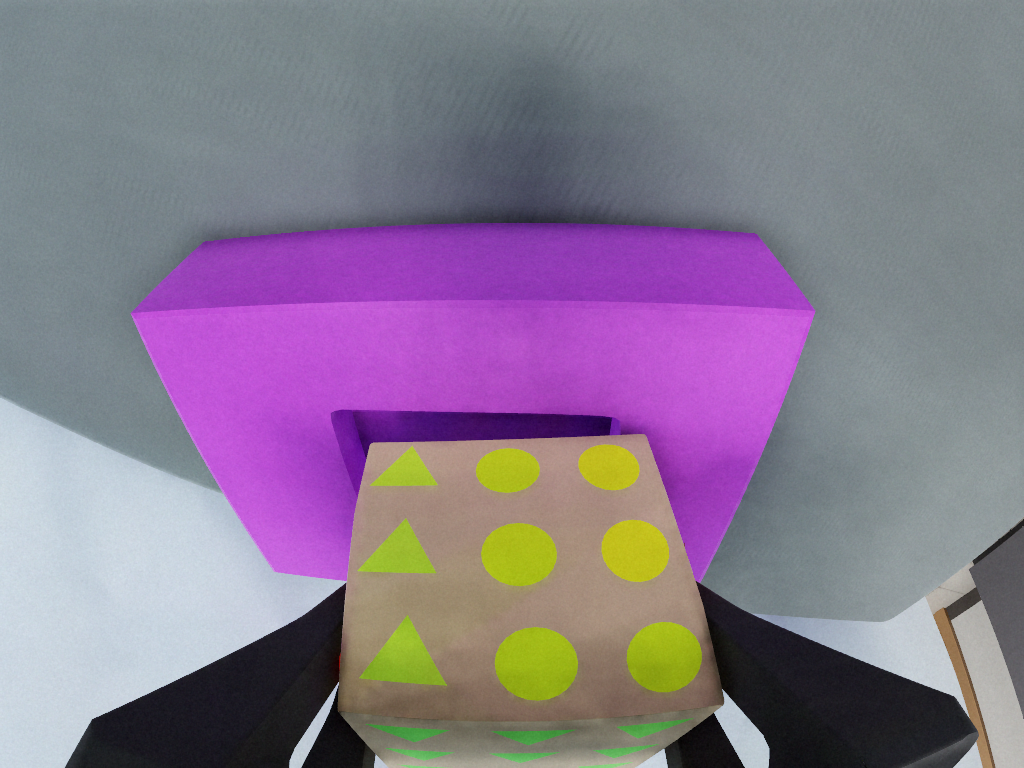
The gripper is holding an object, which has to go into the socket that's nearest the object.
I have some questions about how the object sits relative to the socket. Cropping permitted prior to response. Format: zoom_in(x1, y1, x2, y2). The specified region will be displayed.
zoom_in(260, 188, 840, 768)
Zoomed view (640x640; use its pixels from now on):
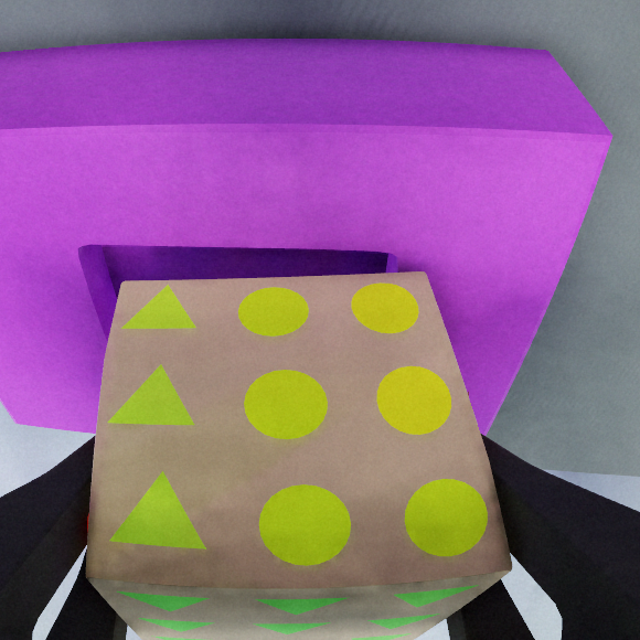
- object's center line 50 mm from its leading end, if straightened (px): (266, 595)

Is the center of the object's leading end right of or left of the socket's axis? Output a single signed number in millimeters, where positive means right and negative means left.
8

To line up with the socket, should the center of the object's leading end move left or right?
left

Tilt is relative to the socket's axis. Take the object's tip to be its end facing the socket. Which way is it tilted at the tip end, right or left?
left

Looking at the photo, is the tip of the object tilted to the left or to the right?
To the left.
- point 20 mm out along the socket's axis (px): (234, 428)
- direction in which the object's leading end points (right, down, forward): [-0.02, -0.64, 0.77]
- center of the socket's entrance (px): (242, 350)
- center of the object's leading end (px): (278, 367)
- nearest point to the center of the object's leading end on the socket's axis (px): (240, 365)
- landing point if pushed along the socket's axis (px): (279, 352)
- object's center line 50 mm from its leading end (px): (283, 595)
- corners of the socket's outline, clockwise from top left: (72, 243), (401, 249), (369, 422), (135, 413)
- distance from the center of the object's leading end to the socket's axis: 8 mm
